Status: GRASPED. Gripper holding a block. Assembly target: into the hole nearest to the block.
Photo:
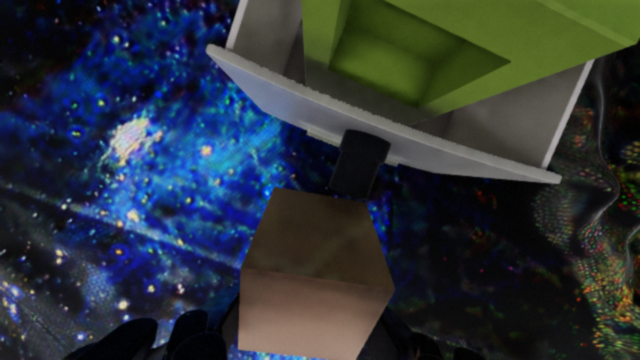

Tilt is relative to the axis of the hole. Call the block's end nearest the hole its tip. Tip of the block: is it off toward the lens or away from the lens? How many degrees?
Toward the lens, 24°
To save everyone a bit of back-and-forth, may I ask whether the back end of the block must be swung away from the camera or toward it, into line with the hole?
Toward
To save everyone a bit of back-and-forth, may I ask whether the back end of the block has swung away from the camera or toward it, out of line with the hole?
Away
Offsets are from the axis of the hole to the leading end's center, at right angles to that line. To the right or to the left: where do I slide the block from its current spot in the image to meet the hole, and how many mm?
To the right, 3.1 mm
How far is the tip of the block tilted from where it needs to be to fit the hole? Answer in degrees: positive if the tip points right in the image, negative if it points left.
-6°
